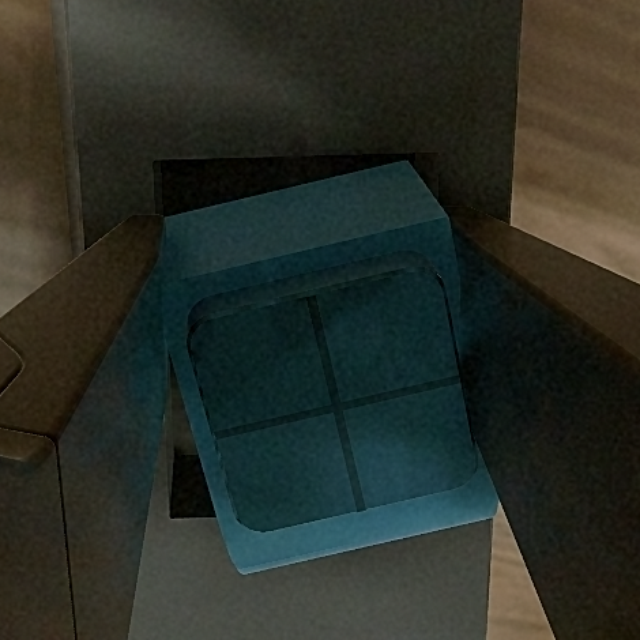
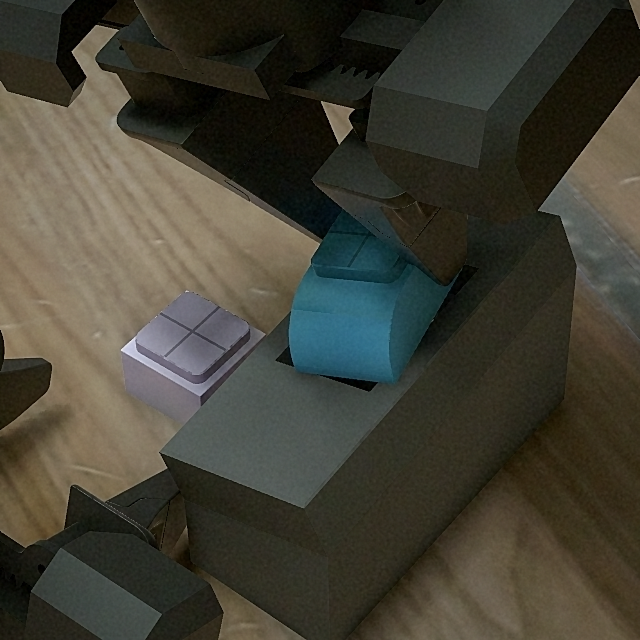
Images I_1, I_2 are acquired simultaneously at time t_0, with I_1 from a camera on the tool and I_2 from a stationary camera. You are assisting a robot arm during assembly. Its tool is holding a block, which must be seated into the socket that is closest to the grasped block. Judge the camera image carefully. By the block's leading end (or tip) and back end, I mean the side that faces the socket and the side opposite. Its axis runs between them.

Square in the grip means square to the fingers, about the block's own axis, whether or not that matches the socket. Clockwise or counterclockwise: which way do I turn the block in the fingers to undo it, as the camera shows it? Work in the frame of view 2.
clockwise
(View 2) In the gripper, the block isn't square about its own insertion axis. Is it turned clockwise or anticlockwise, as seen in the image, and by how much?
anticlockwise, 12°
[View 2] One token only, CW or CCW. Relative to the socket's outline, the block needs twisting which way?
CW
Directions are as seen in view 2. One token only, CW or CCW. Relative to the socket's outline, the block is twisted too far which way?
CCW
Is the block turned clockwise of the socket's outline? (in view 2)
No.
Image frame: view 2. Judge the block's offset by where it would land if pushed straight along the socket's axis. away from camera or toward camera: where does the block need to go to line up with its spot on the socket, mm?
away from camera, 3 mm
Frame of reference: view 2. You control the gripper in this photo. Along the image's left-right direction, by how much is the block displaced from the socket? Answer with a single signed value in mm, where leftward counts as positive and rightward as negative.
-1 mm
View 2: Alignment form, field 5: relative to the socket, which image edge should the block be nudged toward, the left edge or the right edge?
Left edge
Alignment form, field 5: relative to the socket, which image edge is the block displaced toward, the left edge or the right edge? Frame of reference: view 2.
Right edge
